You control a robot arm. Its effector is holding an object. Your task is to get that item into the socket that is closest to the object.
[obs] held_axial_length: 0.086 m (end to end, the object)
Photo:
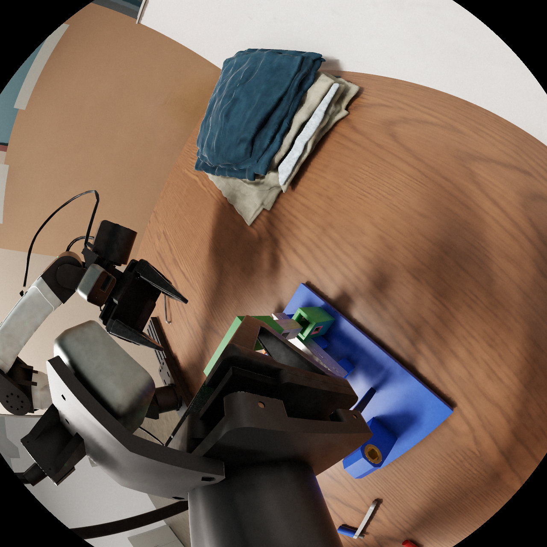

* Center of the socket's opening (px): (301, 323)
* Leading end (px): (296, 328)
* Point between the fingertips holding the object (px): (233, 352)
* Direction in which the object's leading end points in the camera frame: [0.55, 0.14, 0.82]
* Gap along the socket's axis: 13 mm
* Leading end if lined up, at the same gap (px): (294, 324)
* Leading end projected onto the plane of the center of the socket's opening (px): (303, 327)
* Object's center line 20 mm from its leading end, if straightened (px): (284, 330)

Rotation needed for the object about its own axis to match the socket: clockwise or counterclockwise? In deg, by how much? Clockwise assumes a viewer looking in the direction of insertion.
0°

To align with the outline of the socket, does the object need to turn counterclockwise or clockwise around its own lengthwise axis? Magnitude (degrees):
0°

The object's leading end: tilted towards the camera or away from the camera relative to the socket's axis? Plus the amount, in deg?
5° away
